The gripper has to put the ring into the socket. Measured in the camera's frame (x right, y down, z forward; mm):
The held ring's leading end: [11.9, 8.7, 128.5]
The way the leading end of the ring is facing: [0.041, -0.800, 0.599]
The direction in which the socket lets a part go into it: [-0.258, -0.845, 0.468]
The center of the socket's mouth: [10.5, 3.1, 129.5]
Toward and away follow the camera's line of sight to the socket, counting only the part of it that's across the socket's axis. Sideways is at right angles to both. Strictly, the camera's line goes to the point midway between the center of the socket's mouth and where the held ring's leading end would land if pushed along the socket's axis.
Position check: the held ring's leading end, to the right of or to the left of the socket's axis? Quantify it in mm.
0 mm
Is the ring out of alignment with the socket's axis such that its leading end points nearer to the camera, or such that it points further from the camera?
further
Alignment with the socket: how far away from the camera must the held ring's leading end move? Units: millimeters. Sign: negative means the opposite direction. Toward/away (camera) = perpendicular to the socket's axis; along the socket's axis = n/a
-2
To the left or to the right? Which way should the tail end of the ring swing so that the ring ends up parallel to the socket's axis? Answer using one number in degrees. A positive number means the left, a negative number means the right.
-14.9
